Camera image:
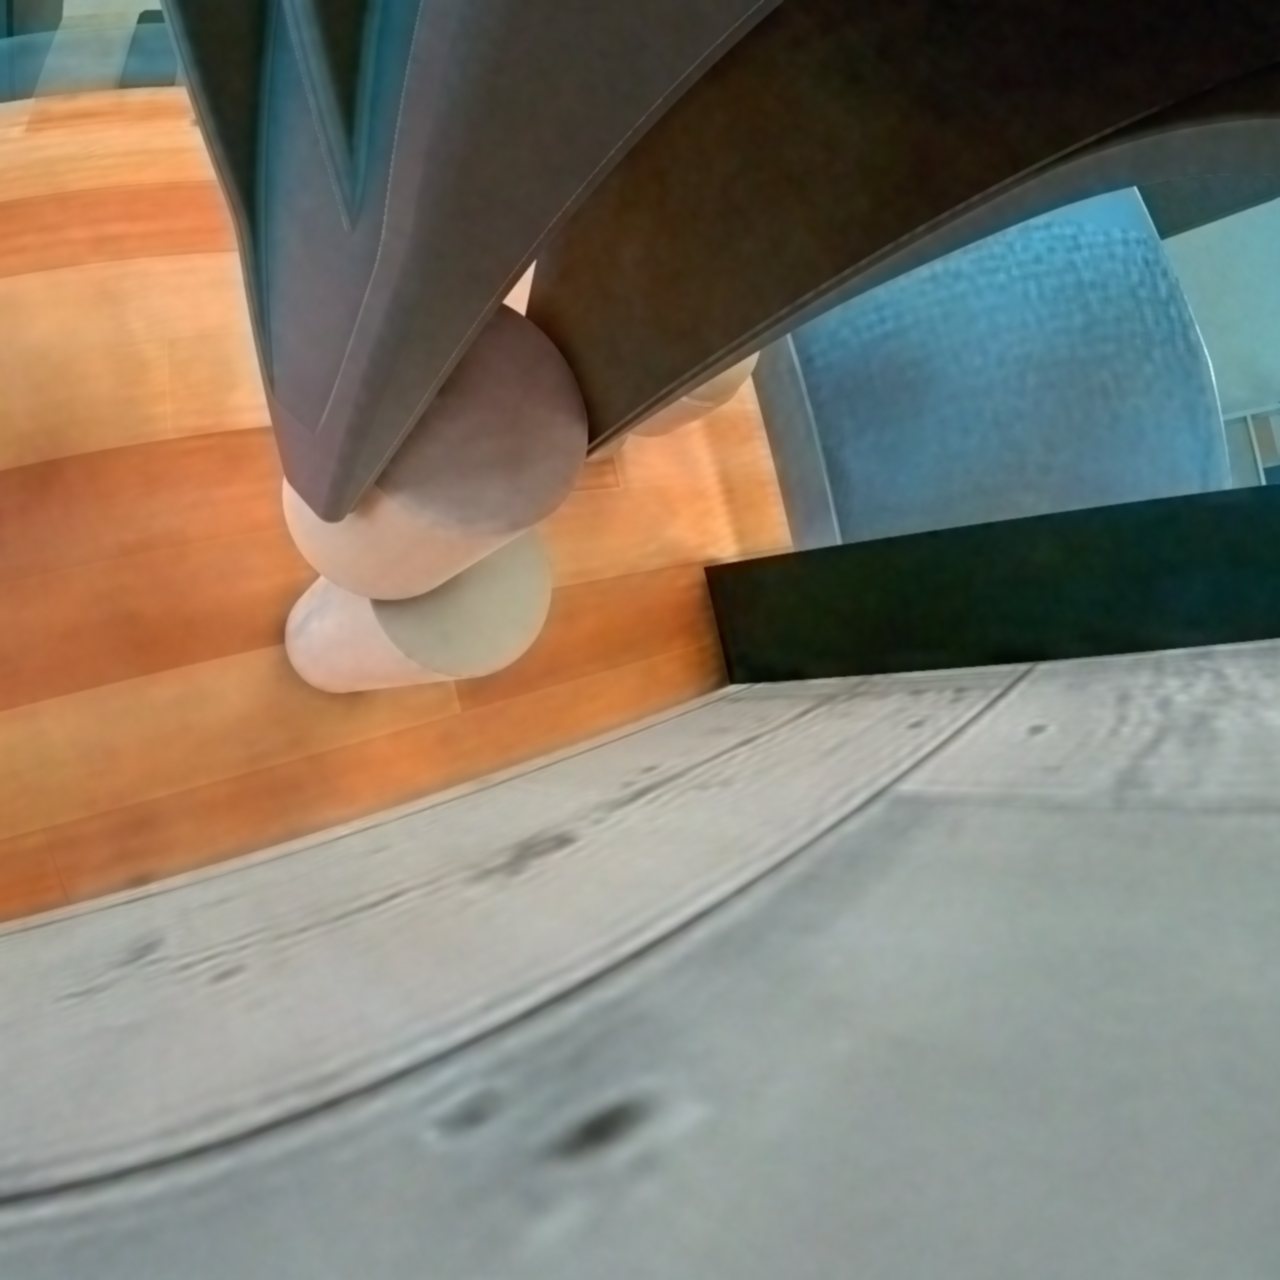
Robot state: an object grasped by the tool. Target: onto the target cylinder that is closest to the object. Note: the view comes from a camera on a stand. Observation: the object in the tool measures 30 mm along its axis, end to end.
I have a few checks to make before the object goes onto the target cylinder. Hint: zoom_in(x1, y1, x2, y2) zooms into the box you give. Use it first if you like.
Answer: zoom_in(20, 290, 710, 980)
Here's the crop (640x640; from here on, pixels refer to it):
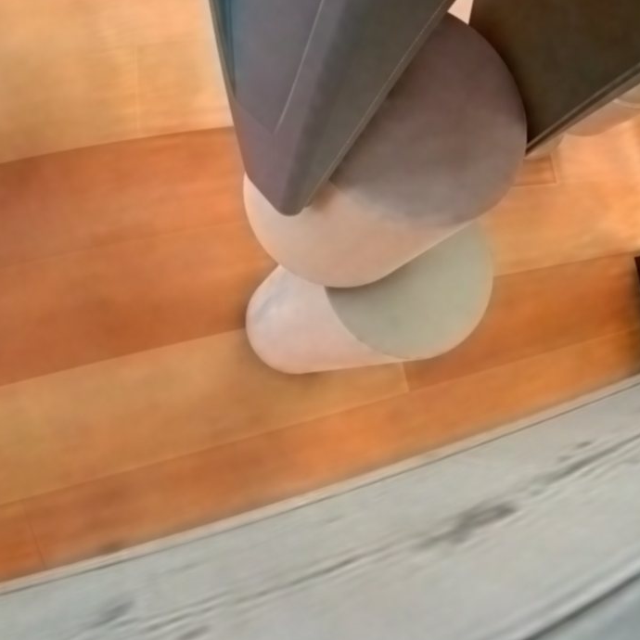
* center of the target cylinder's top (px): [412, 264]
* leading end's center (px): [338, 191]
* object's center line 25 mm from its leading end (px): [404, 117]
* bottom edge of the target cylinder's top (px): [409, 360]
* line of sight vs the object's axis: 27 degrees
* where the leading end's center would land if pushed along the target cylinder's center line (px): [335, 195]
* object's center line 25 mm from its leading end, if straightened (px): [400, 129]

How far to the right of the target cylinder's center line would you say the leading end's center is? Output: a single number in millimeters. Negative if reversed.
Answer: -13.4

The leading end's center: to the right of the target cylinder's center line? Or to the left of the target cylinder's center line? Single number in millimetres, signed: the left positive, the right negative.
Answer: 13.4

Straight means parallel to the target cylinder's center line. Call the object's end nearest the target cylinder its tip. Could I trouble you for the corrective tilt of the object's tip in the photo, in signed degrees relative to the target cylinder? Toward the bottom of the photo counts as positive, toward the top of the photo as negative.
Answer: -4°

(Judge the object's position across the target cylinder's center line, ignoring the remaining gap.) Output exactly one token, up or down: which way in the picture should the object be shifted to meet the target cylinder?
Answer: down

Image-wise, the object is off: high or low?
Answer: High

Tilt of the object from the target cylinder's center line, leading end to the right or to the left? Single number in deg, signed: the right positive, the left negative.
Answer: -1
